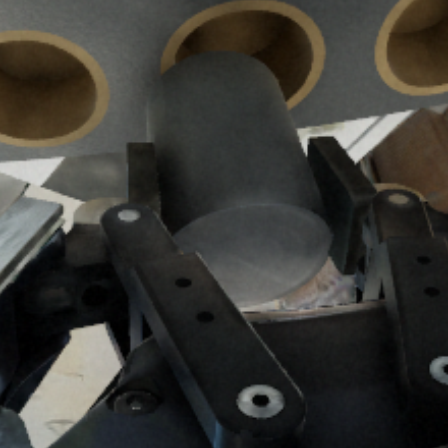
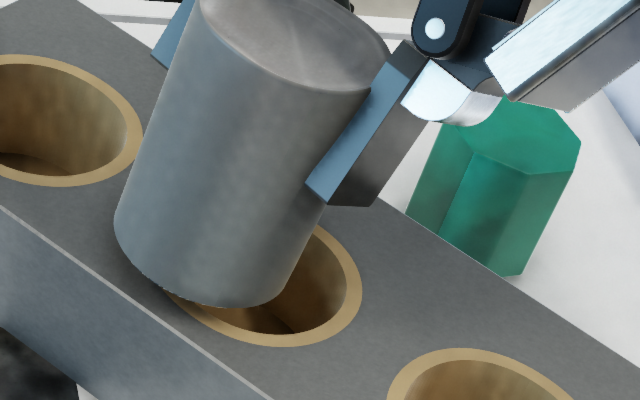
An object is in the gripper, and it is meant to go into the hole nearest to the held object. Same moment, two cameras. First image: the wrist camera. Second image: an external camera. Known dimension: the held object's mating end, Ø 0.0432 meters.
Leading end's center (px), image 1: (214, 105)
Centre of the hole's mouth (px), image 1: (243, 67)
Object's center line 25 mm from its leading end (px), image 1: (225, 160)
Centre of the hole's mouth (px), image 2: (256, 267)
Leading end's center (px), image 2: (201, 247)
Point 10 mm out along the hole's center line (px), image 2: (267, 236)
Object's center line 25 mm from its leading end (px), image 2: (238, 164)
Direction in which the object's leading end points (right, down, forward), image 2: [-0.37, 0.76, 0.53]
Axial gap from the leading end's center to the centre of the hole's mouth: 4.6 mm
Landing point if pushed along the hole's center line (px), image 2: (196, 261)
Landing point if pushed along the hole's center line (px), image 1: (212, 95)
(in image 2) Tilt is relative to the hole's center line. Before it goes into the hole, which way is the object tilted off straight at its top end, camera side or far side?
Far side
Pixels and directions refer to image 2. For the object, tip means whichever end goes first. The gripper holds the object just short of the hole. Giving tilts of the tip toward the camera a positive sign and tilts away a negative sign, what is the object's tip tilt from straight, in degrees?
+5°
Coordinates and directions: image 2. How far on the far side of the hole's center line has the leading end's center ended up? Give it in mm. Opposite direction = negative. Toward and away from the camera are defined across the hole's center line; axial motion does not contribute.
-5.1
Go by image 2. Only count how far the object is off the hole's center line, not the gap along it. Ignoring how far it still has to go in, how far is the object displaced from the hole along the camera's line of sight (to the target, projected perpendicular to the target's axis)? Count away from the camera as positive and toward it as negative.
-5.1 mm
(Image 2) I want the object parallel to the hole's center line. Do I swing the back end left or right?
Left
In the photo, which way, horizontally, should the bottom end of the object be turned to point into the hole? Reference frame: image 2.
Right
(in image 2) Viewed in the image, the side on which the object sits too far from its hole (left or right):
Left
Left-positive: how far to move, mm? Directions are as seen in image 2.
-13.7 mm
